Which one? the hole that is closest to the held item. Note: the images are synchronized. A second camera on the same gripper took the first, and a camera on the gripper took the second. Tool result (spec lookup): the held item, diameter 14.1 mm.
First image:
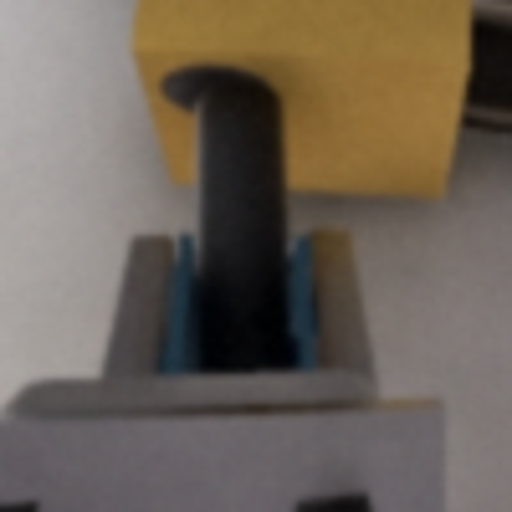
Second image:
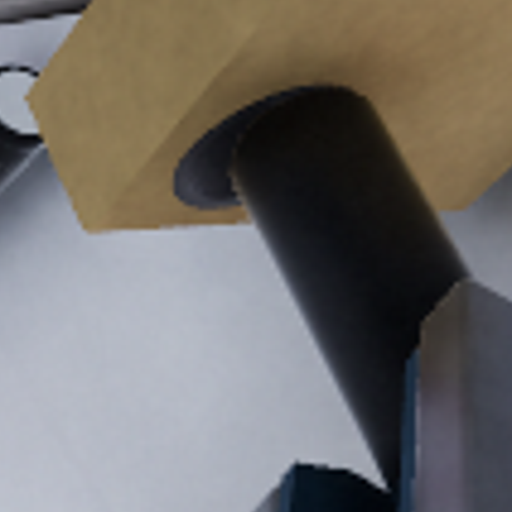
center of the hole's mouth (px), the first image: (218, 92)
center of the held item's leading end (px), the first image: (239, 97)
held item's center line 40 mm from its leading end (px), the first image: (244, 325)
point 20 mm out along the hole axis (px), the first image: (206, 206)
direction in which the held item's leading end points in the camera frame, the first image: [-0.01, -0.91, 0.42]
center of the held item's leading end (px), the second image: (296, 130)
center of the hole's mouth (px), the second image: (269, 148)
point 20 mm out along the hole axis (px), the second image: (366, 336)
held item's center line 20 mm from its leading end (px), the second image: (391, 305)
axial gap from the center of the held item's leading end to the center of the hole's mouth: 0.0006 m
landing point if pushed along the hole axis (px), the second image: (293, 125)
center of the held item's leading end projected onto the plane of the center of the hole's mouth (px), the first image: (240, 94)
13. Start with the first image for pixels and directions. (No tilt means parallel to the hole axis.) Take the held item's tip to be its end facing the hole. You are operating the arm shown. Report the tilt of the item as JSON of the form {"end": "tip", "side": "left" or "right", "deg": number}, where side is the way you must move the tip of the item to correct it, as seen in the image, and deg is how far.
{"end": "tip", "side": "right", "deg": 5}
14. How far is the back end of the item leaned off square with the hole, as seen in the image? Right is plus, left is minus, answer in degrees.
5°
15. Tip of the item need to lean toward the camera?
Yes
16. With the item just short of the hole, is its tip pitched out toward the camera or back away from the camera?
Back away from the camera
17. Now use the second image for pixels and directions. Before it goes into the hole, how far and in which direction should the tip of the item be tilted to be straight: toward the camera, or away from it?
9° toward the camera
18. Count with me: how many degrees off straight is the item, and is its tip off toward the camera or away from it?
9 degrees, away from the camera.
